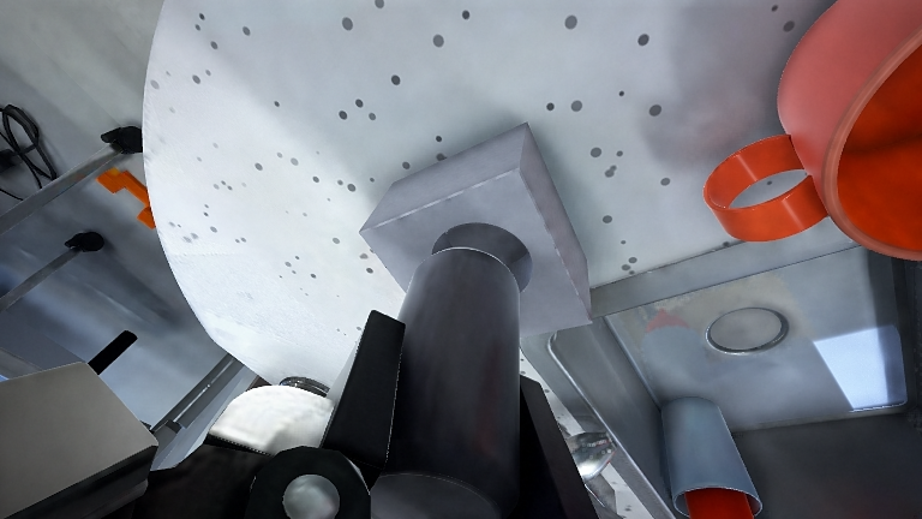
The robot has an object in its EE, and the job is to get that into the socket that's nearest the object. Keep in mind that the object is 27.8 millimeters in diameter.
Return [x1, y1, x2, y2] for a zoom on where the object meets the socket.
[210, 69, 660, 519]
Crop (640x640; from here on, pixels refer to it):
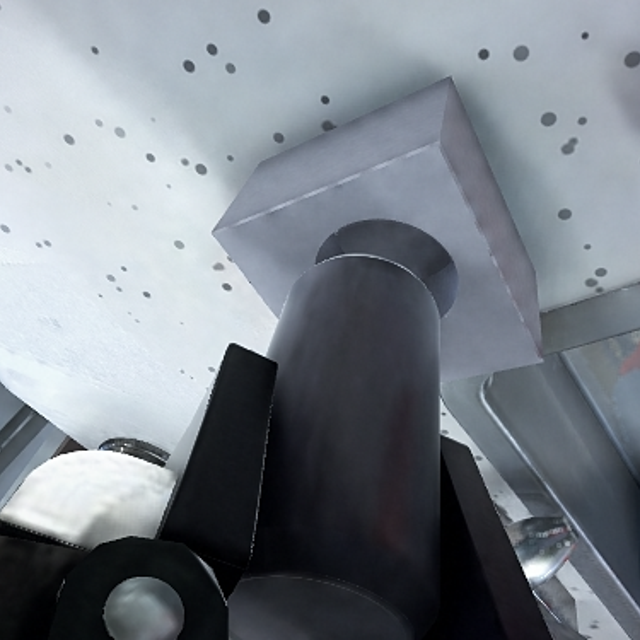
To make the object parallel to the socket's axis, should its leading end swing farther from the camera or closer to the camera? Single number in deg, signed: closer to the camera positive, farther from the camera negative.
4
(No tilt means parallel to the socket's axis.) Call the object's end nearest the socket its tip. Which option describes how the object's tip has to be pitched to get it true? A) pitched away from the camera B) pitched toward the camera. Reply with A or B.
B
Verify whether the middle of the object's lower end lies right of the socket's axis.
No
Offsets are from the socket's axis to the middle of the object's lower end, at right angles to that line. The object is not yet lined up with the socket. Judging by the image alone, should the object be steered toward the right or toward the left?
Toward the right
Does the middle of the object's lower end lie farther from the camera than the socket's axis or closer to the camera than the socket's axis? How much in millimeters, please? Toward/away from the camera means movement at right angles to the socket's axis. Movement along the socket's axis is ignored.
4.8 mm closer
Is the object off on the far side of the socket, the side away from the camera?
No
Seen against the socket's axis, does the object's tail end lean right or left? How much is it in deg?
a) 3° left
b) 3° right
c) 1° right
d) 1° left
b
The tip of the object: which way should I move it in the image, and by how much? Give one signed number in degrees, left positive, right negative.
-3°
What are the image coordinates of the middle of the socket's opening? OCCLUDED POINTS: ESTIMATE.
[385, 280]
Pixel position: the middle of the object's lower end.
[363, 306]
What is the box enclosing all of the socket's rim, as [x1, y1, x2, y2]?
[314, 219, 458, 332]
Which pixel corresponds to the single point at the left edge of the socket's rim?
[315, 262]
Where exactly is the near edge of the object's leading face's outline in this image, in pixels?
[377, 251]
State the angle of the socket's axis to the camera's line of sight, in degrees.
40
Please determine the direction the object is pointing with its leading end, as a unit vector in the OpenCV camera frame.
[0.12, -0.57, 0.81]
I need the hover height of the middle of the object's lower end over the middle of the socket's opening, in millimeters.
14.5
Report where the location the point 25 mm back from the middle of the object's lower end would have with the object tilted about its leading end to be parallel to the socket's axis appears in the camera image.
[333, 416]
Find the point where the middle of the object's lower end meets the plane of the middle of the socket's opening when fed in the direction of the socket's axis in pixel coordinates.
[376, 259]
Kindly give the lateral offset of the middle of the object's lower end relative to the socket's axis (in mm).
5.5
